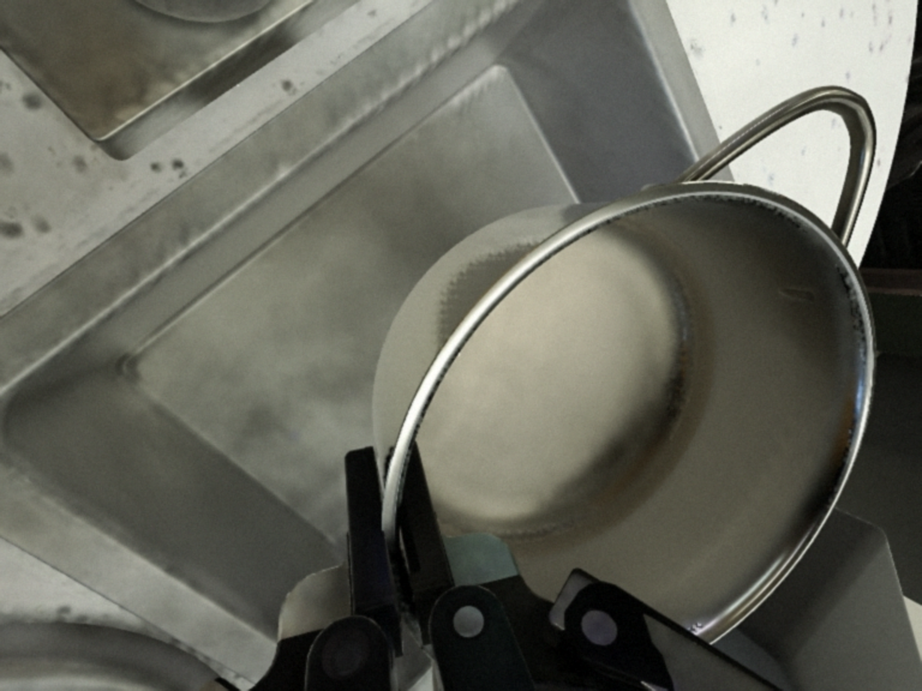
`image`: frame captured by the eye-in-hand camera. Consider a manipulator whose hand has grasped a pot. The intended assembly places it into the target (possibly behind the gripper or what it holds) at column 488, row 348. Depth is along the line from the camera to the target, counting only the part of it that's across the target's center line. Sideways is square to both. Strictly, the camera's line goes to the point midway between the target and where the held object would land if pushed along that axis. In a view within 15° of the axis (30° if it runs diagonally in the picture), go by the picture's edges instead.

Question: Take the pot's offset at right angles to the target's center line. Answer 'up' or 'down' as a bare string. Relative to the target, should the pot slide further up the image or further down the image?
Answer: up
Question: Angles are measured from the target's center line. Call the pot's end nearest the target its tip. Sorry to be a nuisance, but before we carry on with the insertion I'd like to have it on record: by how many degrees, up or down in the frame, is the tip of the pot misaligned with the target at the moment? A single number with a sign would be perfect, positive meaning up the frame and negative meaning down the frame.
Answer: +8.0°
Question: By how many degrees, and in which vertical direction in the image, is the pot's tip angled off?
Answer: 8.0° up
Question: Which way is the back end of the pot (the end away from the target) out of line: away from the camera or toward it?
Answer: Toward it
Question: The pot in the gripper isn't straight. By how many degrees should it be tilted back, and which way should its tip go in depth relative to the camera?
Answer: 2.2°, tip toward the camera
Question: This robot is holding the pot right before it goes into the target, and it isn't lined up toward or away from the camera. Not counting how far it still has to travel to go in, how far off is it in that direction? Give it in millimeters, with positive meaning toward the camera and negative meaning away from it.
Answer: -19.8 mm
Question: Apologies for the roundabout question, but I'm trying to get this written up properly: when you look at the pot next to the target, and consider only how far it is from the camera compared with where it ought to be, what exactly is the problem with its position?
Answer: It's too far from the camera
